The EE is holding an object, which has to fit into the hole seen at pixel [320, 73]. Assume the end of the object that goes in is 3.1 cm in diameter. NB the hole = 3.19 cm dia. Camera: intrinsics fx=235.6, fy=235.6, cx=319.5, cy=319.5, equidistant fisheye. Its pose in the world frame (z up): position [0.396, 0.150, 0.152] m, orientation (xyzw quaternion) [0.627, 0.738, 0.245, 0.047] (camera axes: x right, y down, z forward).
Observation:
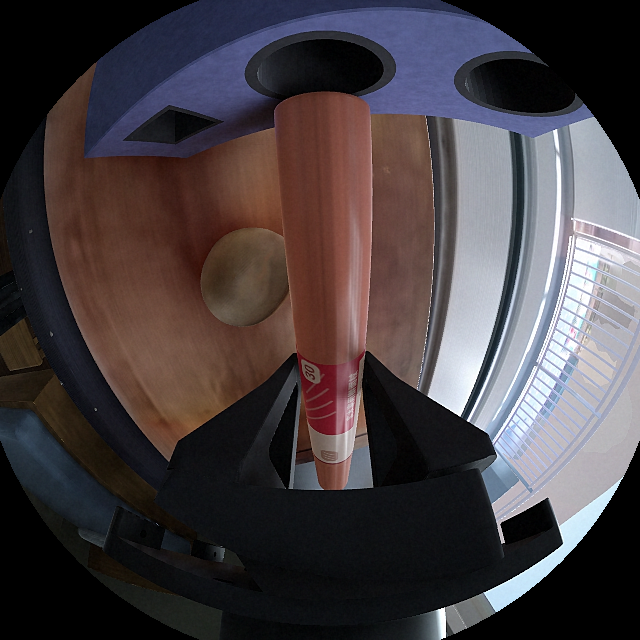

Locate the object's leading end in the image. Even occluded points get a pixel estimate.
(321, 105)
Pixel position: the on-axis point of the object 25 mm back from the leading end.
(325, 173)
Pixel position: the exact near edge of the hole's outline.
(317, 39)
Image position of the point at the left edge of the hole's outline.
(259, 81)
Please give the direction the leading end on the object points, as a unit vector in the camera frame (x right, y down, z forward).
[-0.05, -0.84, -0.54]
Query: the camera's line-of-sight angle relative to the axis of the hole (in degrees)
57
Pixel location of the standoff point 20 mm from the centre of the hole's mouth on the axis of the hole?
(325, 136)
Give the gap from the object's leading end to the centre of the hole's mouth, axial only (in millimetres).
2
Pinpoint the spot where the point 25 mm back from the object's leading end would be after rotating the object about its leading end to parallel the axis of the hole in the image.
(326, 172)
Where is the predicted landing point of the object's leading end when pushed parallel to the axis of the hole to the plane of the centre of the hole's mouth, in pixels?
(321, 101)
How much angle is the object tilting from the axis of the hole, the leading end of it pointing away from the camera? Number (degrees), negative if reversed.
-6
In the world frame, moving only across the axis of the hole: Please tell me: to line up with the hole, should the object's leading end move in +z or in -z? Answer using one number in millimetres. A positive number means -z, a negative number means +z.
-19
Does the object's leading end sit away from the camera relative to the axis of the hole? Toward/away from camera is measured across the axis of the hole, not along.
yes
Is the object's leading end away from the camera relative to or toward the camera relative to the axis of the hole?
away
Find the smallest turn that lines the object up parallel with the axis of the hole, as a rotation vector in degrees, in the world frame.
[2, -6, -1]
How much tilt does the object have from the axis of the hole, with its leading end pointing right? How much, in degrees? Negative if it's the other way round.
1
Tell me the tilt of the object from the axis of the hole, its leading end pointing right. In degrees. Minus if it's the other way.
1
